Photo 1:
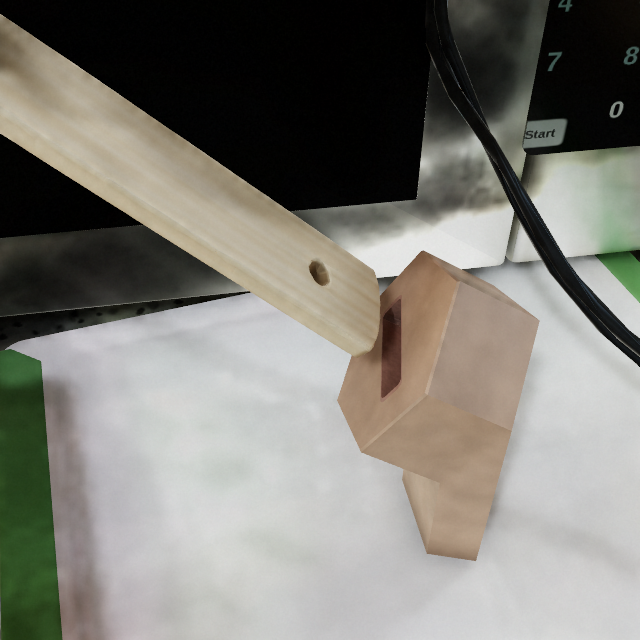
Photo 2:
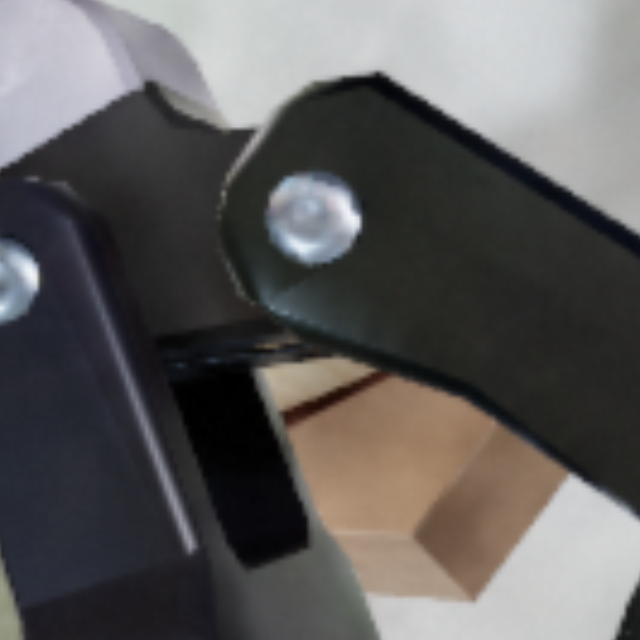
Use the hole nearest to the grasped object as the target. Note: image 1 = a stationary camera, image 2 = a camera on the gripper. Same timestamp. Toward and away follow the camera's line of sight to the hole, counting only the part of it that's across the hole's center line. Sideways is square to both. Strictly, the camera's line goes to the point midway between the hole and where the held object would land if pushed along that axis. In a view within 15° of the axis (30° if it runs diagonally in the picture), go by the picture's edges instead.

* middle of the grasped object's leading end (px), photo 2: (336, 370)
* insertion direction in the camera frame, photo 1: [0.87, 0.38, 0.31]
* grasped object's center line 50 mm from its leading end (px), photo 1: (224, 219)

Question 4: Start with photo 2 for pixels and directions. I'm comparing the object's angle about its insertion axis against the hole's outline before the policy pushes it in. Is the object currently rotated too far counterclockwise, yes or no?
No.

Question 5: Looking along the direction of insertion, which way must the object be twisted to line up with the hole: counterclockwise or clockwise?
counterclockwise
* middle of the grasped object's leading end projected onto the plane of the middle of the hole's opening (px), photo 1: (403, 331)
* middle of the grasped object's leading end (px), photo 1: (374, 318)

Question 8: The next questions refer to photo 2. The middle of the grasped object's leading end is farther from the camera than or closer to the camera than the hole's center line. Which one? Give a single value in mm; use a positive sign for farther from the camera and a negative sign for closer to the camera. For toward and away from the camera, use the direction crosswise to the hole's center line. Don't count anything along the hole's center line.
-6.0

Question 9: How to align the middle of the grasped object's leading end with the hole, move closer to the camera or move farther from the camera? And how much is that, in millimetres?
farther, 6.0 mm
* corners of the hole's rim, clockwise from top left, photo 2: (246, 392), (422, 301), (445, 348), (263, 440)

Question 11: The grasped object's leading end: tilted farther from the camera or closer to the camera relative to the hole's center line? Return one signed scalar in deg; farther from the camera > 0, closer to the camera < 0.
12

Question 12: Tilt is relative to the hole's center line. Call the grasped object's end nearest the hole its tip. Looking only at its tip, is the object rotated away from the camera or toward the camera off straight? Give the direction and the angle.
Away from the camera, 12°
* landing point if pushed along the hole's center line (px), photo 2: (361, 398)
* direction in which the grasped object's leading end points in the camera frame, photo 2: [0.51, 0.34, 0.79]
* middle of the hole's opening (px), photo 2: (342, 370)
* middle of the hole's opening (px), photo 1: (391, 346)
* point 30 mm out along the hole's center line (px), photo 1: (295, 303)
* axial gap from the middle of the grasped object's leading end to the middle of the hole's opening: 9.4 mm

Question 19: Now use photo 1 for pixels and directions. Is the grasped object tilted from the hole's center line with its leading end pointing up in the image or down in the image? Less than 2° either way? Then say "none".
down

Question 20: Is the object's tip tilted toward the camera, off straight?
No.

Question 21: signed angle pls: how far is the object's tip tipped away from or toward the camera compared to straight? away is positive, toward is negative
+12°
